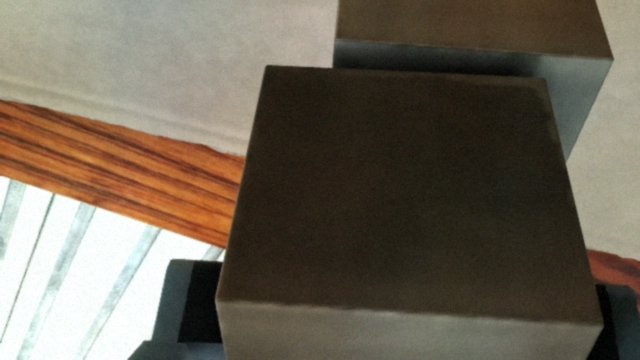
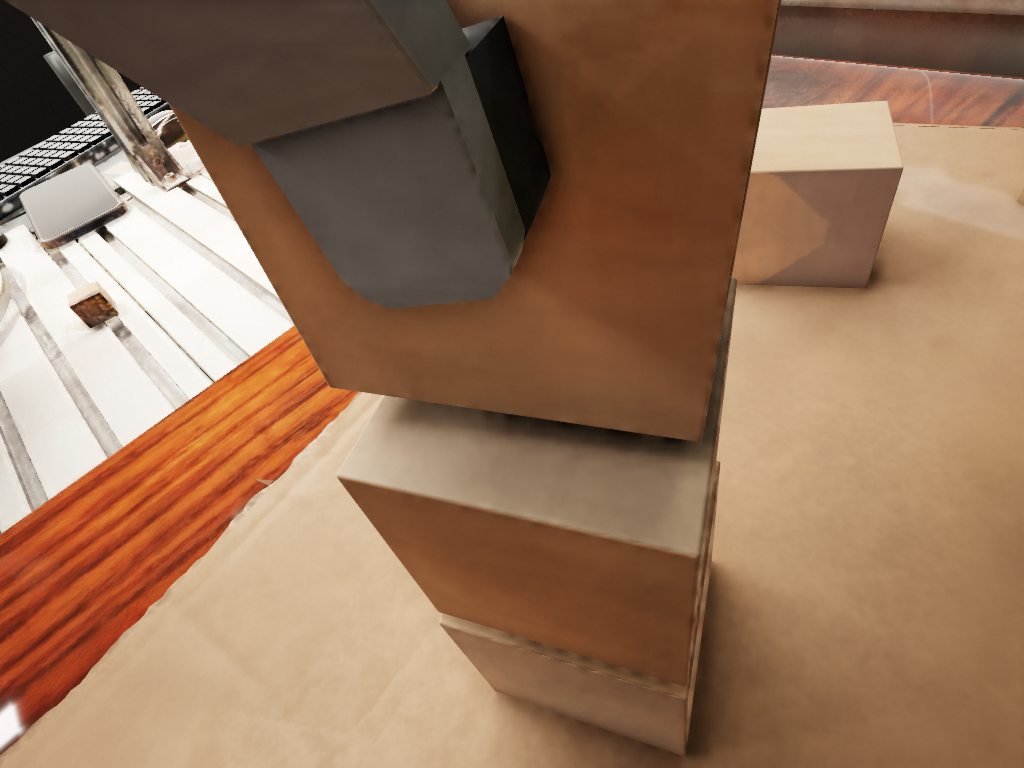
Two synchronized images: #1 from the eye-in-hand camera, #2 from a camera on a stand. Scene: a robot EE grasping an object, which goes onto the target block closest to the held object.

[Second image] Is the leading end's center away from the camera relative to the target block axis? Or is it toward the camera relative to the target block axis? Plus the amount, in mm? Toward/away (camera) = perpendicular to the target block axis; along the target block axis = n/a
away, 13.2 mm

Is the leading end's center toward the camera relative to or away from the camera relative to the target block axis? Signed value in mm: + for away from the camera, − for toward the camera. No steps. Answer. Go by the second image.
+13.2

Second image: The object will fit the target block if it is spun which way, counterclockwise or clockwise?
clockwise

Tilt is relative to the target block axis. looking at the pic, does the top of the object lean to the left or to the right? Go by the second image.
right

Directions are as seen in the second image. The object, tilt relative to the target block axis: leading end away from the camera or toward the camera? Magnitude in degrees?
away, 1 degree
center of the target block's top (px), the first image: x=448, y=146
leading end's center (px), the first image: x=393, y=174
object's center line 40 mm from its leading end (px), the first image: x=392, y=317
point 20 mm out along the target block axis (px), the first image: x=452, y=212
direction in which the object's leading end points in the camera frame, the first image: [0.08, -0.71, 0.70]
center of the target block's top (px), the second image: x=548, y=370
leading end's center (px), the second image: x=543, y=294
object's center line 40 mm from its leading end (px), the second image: x=514, y=63
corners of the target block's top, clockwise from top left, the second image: x=461, y=262, x=740, y=274, x=702, y=559, x=330, y=479
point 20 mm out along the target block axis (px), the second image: x=529, y=281
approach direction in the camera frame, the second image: [0.20, 0.66, 0.72]
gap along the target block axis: 6.6 mm
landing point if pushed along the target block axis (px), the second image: x=548, y=320
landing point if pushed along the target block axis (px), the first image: x=393, y=153

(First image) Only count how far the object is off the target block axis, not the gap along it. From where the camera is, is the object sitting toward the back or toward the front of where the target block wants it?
back
